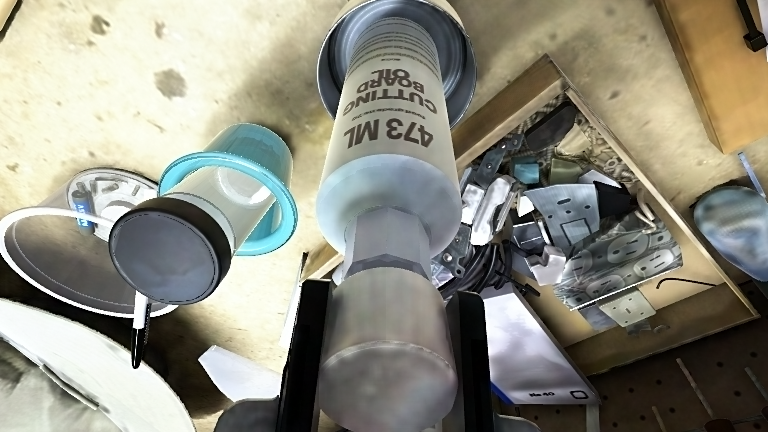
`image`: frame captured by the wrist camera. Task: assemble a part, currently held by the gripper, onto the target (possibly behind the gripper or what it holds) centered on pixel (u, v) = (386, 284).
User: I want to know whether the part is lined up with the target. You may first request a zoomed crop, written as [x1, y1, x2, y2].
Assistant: [270, 192, 510, 432]
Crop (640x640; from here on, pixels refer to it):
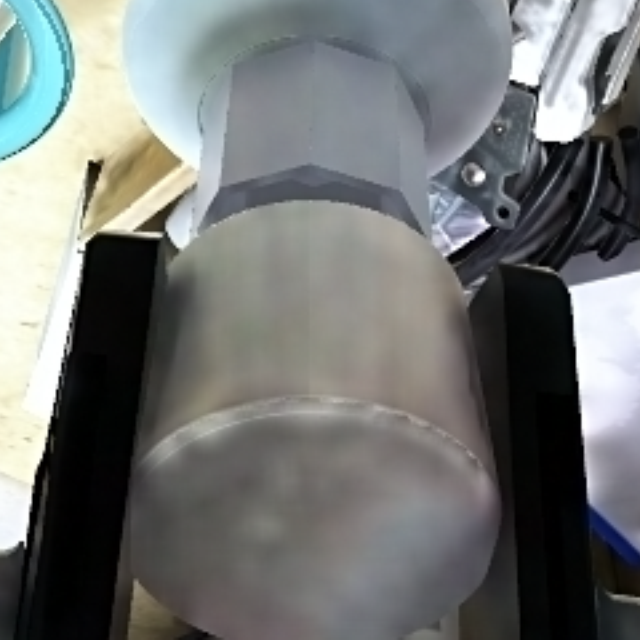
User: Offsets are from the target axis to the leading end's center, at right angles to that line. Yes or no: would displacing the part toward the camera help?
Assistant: No
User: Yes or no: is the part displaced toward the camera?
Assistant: Yes
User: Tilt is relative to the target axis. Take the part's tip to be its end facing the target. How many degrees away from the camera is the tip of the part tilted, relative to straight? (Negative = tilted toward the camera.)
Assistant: 12°
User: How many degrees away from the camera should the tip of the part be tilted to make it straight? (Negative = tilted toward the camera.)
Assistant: -12°
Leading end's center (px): (310,323)
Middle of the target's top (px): (309,246)
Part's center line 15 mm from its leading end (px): (309,440)
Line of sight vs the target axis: 52 deg
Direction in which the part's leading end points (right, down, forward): [0.01, -0.51, 0.86]
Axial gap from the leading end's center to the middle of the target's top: 11.2 mm
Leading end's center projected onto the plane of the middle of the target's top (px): (313,237)
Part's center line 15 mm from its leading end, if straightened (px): (305,460)
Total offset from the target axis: 1.6 mm
